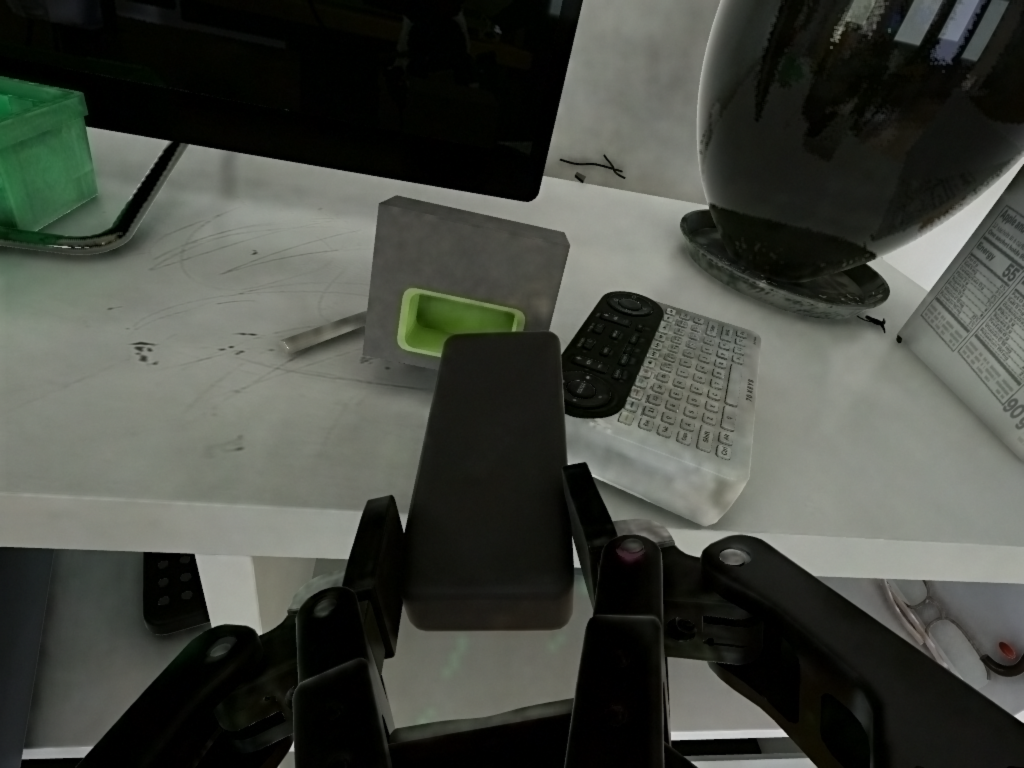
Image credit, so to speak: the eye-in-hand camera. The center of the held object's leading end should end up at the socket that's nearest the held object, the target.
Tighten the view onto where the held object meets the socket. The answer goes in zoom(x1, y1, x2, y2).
zoom(260, 280, 690, 710)
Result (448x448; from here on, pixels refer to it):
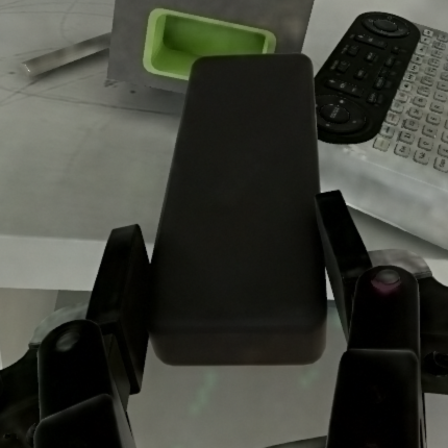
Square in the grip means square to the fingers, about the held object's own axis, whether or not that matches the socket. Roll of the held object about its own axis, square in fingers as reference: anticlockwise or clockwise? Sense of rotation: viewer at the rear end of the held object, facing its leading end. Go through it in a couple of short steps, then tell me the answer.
Across its leading end, its midline runs from (201, 76) to (307, 73)
Square in the fingers, that would run from (201, 78) to (307, 71)
So it's rolled about 3° clockwise
Answer: Clockwise
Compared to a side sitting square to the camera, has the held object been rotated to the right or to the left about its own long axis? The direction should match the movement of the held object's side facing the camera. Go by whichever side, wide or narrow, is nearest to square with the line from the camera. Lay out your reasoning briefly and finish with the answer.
Across its leading end, its midline runs from (201, 76) to (307, 73)
Square to the camera, that would run from (201, 71) to (306, 78)
So it's rolled about 7° to the left
Answer: Left
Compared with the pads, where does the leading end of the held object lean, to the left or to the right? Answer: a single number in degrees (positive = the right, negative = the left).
8
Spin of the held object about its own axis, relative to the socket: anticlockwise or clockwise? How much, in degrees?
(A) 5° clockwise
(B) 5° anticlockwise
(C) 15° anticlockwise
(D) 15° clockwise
C
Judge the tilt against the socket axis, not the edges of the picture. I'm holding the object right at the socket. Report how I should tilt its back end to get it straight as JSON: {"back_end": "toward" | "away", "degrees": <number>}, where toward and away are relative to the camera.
{"back_end": "toward", "degrees": 17}
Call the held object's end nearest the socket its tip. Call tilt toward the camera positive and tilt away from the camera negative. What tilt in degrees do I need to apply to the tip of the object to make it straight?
-17°
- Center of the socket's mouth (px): (209, 52)
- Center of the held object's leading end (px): (254, 75)
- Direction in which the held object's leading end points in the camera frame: [0.03, -0.66, 0.75]
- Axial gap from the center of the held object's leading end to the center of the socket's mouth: 17.1 mm
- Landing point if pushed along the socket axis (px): (255, 60)
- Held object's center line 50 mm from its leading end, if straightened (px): (249, 132)
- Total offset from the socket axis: 19.3 mm
